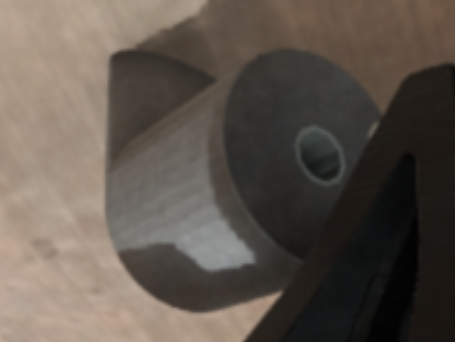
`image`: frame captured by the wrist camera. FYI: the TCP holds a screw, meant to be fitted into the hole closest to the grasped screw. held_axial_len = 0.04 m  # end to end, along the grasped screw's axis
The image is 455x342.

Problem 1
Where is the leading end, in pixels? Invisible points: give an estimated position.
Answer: (382, 141)

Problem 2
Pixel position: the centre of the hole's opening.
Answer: (320, 155)

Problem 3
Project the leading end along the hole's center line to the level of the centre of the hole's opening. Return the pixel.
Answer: (320, 170)

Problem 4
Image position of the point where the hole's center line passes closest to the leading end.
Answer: (382, 125)

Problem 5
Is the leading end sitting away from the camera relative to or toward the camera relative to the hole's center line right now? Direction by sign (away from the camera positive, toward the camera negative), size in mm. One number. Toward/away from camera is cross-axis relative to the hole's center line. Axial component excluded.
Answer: -1.8

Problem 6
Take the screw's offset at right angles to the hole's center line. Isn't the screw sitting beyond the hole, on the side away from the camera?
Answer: No

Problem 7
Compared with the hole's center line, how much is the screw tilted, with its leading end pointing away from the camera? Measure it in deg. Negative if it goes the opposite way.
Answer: 7

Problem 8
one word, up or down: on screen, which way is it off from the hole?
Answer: down

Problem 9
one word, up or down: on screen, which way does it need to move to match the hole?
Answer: up

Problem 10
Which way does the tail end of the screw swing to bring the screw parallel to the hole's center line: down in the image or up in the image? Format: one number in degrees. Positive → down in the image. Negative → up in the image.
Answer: -1
